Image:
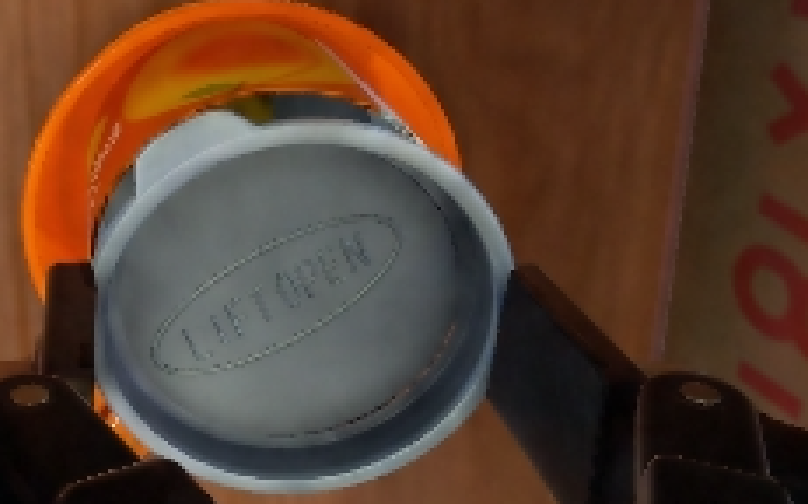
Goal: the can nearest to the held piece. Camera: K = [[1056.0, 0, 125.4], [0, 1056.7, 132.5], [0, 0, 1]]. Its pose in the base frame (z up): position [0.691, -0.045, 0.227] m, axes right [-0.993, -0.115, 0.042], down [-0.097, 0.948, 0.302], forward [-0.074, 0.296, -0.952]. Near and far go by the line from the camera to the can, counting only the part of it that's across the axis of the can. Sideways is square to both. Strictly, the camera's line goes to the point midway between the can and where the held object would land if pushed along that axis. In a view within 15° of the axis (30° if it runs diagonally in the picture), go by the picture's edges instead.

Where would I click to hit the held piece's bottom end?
(288, 292)
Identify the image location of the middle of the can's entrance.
(275, 263)
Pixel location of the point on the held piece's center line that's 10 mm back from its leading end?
(300, 326)
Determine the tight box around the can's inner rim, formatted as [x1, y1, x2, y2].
[99, 92, 453, 420]
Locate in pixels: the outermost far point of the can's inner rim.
(336, 407)
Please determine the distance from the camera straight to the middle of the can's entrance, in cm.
18.4 cm
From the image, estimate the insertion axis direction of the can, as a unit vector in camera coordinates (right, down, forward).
[-0.04, -0.30, 0.95]
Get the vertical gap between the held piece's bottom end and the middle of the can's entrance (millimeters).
12.2 mm
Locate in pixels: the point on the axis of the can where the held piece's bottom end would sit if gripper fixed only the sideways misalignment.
(288, 295)
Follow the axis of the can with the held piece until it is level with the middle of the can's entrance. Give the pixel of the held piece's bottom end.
(275, 260)
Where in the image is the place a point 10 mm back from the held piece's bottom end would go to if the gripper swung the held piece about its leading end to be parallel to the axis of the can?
(301, 322)
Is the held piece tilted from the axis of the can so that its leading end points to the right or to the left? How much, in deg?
Right, 3 degrees
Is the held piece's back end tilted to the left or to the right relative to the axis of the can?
Left
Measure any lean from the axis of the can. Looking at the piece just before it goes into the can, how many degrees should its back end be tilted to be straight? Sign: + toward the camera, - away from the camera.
+4°
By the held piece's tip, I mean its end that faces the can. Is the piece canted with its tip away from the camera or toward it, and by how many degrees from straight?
Tip toward the camera, 4°
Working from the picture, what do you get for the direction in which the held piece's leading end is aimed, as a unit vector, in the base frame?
[0.00, -0.08, -1.00]
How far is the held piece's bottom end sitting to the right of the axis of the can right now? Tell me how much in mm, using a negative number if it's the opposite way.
0.2
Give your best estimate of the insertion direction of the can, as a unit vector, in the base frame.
[0.00, 0.00, -1.00]
